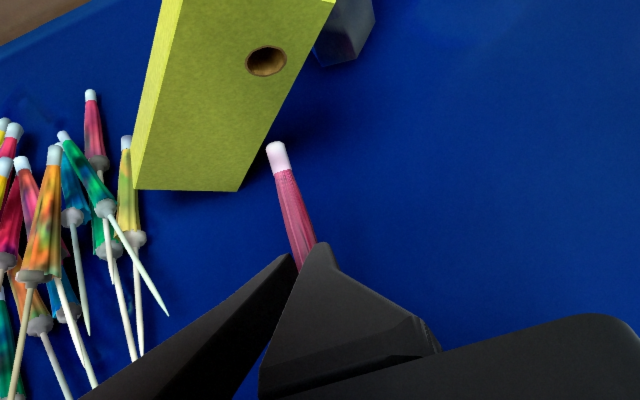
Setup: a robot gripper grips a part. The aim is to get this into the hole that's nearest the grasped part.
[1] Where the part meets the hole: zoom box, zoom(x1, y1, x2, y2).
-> zoom(90, 0, 400, 310)
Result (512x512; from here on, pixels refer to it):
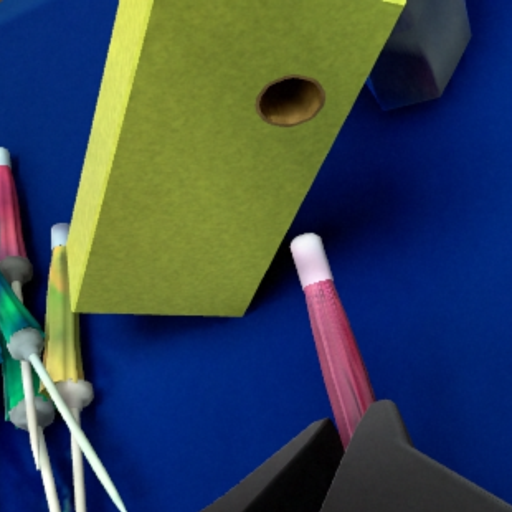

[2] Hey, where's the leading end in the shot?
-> [303, 236]

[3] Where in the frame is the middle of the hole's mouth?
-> [290, 101]

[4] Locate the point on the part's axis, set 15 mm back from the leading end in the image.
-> [330, 325]

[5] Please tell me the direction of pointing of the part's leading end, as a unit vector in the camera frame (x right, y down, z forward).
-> [-0.29, -0.95, 0.14]

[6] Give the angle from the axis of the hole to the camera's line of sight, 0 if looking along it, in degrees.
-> 46.5

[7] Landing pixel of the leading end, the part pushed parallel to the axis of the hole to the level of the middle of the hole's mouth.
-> [277, 123]

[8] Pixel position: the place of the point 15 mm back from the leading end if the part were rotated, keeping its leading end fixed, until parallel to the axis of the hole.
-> [321, 315]

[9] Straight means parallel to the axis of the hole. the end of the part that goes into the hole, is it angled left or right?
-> left

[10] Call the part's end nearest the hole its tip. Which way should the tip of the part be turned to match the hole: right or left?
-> Right

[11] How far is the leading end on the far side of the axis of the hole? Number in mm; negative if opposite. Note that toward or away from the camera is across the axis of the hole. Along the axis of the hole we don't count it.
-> 4.4

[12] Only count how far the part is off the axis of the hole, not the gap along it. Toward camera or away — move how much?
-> 4.4 mm toward the camera.

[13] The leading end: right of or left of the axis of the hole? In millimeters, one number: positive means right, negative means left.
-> -3.1

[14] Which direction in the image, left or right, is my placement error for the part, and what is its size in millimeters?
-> Left, 3.1 mm

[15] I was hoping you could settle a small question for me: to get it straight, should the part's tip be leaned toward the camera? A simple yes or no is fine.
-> No

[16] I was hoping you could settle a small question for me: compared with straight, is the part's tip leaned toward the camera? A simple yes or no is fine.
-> Yes
